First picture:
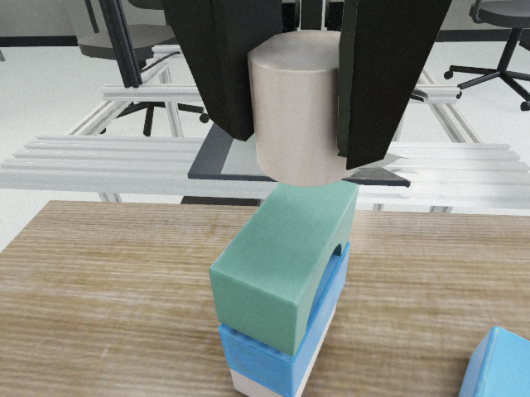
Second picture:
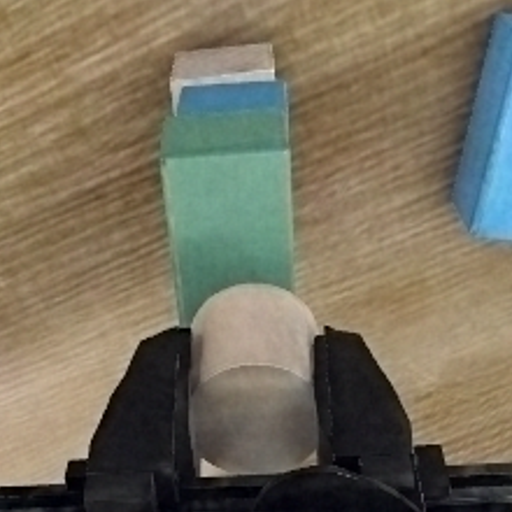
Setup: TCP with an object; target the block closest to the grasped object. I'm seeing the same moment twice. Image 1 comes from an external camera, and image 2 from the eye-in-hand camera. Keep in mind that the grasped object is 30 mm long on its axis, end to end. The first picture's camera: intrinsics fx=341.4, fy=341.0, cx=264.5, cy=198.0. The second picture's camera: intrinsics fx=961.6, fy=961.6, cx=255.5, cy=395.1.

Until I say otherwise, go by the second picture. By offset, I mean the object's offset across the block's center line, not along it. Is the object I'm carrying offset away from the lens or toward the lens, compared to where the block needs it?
It's offset away from the lens.
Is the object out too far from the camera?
Yes
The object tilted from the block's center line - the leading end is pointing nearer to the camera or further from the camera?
Nearer
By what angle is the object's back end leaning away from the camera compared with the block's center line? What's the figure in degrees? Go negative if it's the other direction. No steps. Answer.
3
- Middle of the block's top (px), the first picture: [293, 220]
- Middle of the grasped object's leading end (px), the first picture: [306, 156]
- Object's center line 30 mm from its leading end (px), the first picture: [308, 47]
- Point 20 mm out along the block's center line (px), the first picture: [294, 172]
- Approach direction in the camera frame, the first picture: [0.04, 0.78, 0.62]
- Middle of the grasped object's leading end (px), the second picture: [254, 338]
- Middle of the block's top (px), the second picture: [234, 273]
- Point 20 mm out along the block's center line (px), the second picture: [233, 314]
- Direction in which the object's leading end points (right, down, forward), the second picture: [-0.01, -0.61, 0.79]
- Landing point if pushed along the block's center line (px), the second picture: [253, 279]
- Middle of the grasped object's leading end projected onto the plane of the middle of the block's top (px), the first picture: [303, 227]
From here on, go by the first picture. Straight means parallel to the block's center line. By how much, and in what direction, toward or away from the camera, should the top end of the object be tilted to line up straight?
2° away from the camera
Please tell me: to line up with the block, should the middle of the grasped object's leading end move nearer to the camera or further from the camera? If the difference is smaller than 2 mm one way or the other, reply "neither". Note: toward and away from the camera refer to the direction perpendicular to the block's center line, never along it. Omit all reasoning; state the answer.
Further
